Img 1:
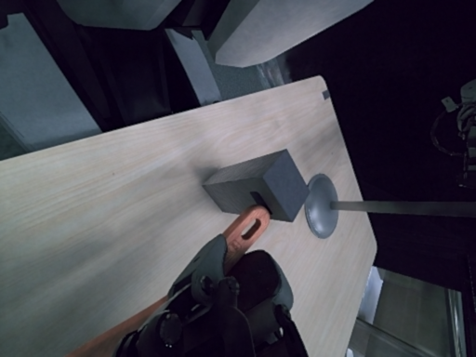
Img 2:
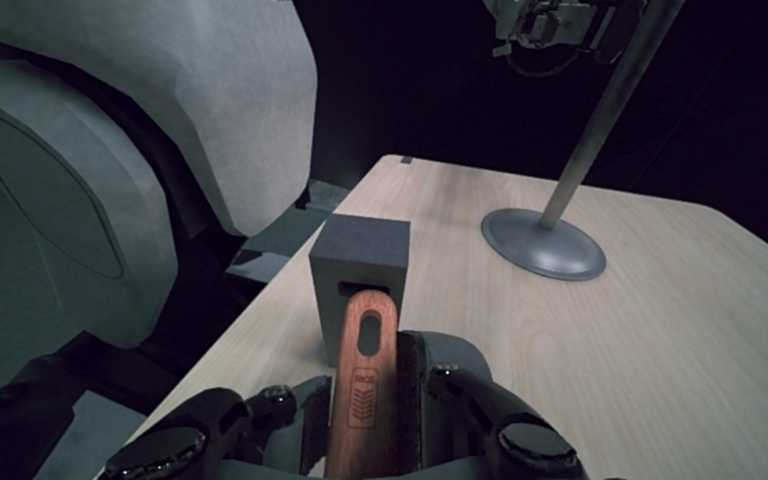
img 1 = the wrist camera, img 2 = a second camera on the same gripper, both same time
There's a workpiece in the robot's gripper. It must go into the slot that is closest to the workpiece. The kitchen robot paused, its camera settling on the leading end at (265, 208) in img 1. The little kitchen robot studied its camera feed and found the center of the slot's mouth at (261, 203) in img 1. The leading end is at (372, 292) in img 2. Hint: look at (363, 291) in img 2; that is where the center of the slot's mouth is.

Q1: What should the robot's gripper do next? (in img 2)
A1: Tilt the workpiece's rear end 7° left and 17° toward the camera, pivoting on its leading end. Shift the workpiece 0.45 cm left and 0.35 cm away from the camera. Then push it straight in.

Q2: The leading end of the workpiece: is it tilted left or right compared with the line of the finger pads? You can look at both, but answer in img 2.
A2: Right

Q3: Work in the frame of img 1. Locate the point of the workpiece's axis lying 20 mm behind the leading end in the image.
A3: (249, 226)

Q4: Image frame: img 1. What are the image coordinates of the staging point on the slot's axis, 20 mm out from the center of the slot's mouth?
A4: (247, 220)

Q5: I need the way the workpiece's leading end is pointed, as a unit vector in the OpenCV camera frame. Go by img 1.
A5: [0.71, -0.68, 0.21]

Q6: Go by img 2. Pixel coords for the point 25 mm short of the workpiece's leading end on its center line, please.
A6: (368, 344)

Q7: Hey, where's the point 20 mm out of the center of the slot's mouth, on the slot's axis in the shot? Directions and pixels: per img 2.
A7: (355, 325)

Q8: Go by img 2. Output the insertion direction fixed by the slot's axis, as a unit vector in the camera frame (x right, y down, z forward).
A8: [0.11, -0.61, 0.78]

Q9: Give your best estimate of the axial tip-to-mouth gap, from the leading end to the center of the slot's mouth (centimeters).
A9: 0.19

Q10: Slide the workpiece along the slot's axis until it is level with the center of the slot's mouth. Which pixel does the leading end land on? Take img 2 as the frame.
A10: (373, 289)

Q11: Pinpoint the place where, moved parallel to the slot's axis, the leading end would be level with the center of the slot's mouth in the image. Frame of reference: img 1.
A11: (266, 207)

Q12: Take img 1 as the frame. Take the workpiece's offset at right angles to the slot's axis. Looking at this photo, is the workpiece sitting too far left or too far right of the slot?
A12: It's sitting too far right.

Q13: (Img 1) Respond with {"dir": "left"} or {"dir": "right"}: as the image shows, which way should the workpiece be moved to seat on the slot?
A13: {"dir": "left"}
